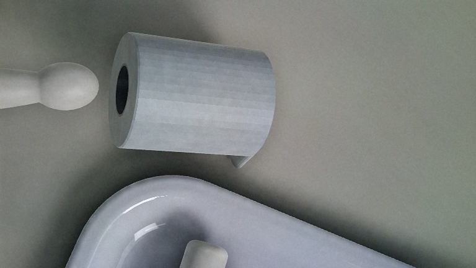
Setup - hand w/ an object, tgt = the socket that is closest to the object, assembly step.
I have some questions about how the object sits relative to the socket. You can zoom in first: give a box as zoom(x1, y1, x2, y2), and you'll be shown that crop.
zoom(20, 30, 170, 180)
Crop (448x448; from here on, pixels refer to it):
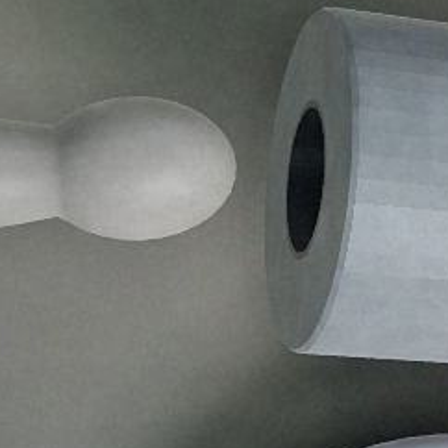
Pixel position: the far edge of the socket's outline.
(288, 178)
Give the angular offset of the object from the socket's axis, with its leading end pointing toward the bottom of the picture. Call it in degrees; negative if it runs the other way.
-8
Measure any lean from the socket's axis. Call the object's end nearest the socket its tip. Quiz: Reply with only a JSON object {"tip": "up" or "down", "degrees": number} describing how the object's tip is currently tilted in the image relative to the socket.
{"tip": "up", "degrees": 8}
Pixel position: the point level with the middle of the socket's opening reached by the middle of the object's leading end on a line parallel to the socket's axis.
(312, 173)
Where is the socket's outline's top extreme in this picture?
(311, 106)
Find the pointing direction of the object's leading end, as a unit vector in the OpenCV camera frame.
[0.99, -0.05, 0.16]
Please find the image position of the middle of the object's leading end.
(236, 165)
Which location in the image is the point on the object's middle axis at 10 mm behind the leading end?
(134, 168)
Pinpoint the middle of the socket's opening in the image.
(305, 179)
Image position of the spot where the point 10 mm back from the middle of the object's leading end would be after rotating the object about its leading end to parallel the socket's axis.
(135, 154)
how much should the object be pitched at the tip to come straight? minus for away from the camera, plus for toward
-15°
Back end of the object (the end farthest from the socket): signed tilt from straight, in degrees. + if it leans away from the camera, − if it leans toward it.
15°
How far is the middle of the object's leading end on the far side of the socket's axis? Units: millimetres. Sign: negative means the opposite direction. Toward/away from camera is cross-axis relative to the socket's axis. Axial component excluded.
-2.7
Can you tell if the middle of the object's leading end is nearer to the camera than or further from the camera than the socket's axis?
Nearer
